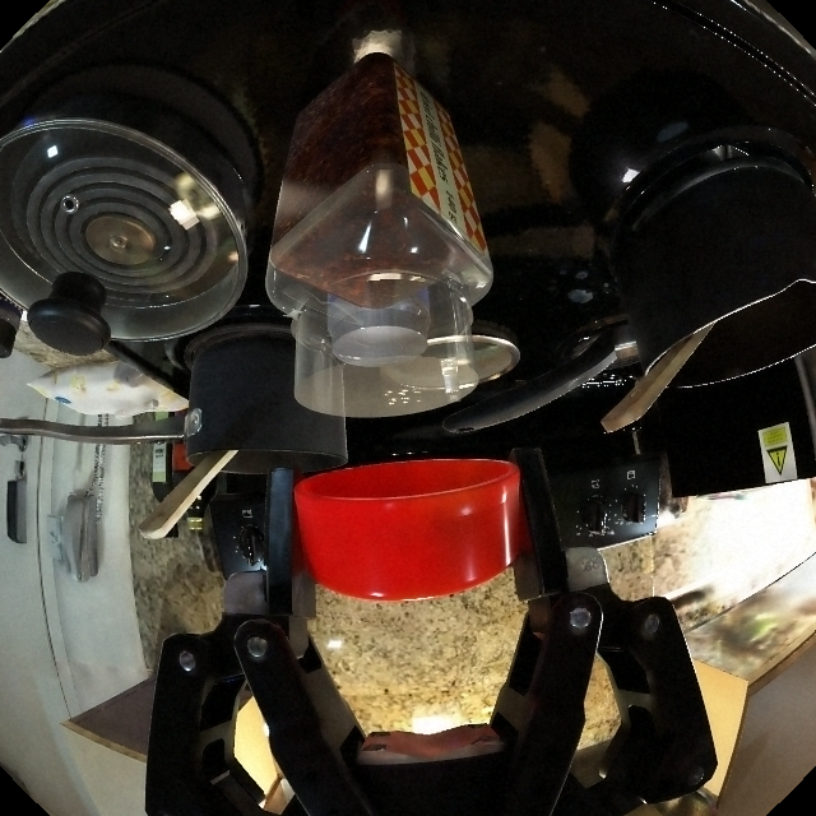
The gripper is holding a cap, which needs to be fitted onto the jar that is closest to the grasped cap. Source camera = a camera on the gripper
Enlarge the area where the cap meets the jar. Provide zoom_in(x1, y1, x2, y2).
zoom_in(150, 320, 520, 690)
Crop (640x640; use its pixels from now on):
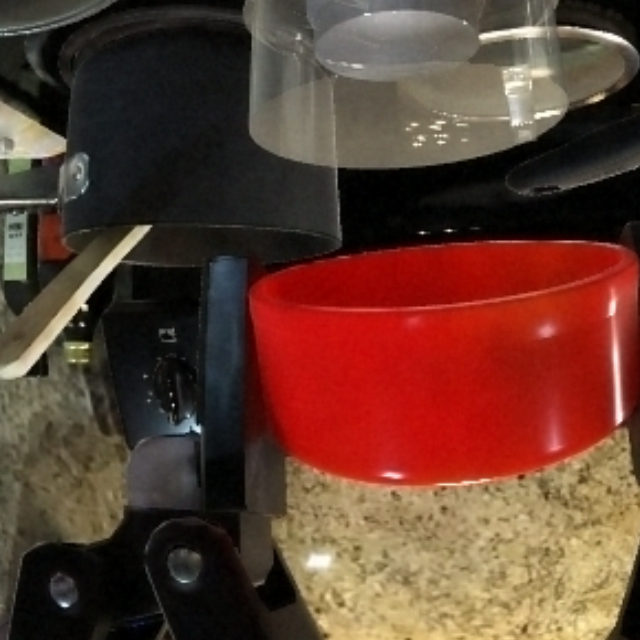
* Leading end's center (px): (442, 263)
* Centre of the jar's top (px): (409, 128)
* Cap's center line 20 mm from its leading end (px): (452, 392)
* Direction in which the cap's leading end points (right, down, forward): [-0.07, -1.00, 0.01]
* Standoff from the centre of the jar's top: 22 mm
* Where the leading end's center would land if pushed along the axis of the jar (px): (430, 119)
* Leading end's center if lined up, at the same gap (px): (420, 267)
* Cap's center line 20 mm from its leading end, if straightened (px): (454, 399)
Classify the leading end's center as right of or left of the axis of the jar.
Right
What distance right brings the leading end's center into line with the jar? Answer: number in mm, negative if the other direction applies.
-3
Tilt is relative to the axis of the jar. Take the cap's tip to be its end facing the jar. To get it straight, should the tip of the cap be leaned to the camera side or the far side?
Lean it 15° to the far side.
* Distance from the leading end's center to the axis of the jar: 5 mm
